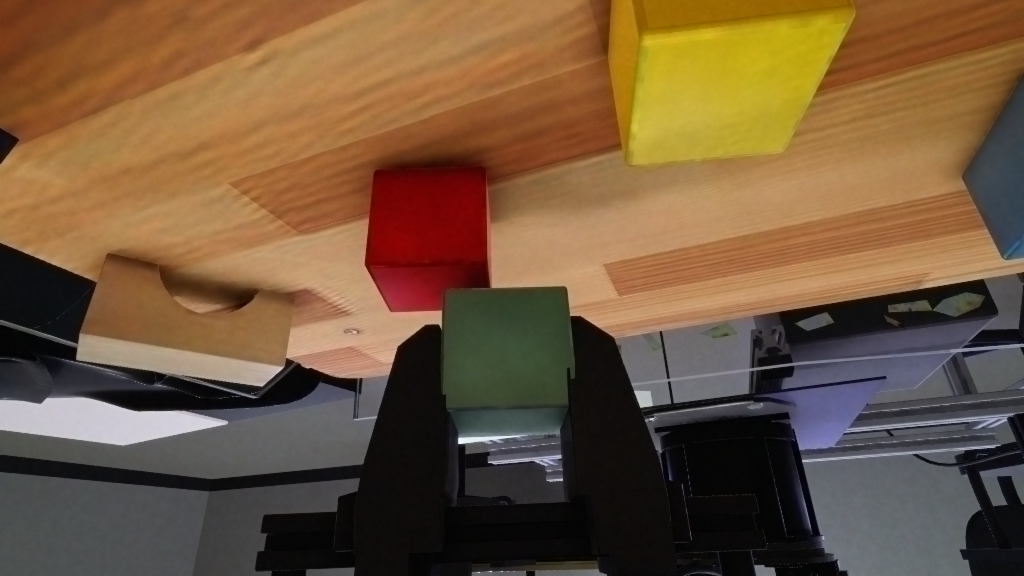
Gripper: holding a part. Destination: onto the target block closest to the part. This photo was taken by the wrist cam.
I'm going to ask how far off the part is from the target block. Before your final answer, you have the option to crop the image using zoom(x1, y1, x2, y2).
zoom(260, 76, 760, 576)
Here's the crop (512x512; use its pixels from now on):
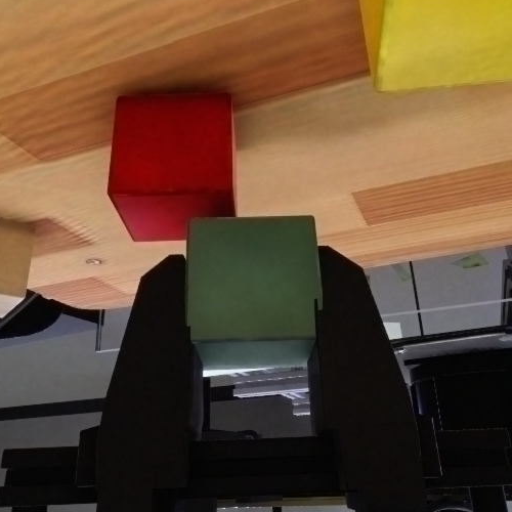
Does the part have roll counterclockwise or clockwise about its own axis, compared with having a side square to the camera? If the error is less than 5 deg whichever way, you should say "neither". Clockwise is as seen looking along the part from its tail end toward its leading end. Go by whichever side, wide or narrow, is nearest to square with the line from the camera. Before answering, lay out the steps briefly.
Across its leading end, its midline runs from (191, 243) to (308, 240)
Square to the camera, that would run from (191, 244) to (308, 239)
So it's rolled about 1° clockwise
=> neither
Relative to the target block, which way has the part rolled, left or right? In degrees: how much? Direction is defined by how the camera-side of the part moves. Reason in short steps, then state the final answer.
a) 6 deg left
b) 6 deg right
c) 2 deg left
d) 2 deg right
Across its leading end, its midline runs from (191, 243) to (308, 240)
Matched to the target block, that would run from (192, 244) to (308, 239)
So it's rolled about 2° right
=> d
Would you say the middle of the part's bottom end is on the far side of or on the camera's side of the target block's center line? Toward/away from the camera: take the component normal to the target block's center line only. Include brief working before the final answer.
Leading end at (250, 241), target block at (177, 219)
Gap along the axis ≈ 8.0 mm
Pushed straight on, it lands at (249, 213)
Its miss has a component of 6.9 px towards the camera
Scale that way ≈ 1.71 px/mm
Offset = 6.9 / 1.71 = 4.0 mm
=> Camera's side
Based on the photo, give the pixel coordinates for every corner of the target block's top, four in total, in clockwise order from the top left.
(104, 194), (232, 190), (238, 240), (132, 244)
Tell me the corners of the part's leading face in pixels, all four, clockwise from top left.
(186, 217), (315, 213), (303, 262), (196, 265)
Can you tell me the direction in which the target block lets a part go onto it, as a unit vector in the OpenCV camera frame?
[-0.03, -0.90, 0.44]
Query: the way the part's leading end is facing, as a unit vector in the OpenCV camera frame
[-0.04, -0.89, 0.45]
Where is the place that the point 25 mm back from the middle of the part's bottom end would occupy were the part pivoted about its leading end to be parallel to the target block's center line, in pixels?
(253, 341)
